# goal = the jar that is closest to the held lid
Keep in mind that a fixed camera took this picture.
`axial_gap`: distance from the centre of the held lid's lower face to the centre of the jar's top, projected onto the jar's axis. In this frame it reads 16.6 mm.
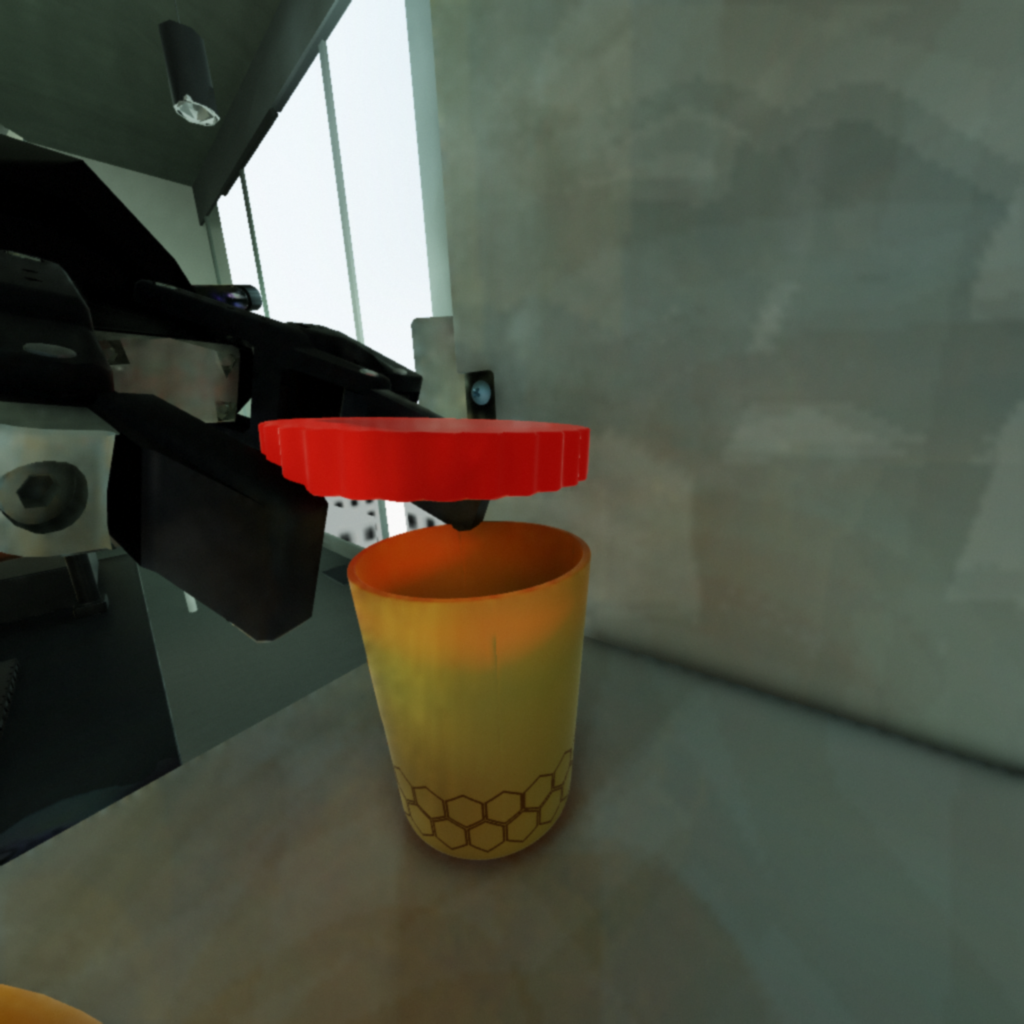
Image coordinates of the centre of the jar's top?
(471, 550)

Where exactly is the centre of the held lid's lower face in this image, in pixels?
(436, 469)

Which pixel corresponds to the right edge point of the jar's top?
(585, 540)

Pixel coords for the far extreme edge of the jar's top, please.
(466, 521)

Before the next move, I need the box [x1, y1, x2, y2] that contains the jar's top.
[347, 520, 589, 601]

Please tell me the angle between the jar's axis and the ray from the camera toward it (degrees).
72°

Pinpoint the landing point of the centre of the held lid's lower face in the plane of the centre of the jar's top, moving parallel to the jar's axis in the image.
(444, 562)

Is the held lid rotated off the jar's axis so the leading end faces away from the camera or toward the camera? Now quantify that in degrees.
away, 2°

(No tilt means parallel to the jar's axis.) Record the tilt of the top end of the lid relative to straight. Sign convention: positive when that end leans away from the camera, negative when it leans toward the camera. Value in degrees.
-2°

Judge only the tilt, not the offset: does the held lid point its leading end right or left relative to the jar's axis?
left

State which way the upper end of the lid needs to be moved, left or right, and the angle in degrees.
Left, 4 degrees

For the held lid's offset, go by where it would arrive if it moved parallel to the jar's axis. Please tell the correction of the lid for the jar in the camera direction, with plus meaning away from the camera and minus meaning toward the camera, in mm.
+5.4 mm

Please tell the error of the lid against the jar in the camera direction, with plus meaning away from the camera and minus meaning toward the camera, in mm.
-5.4 mm
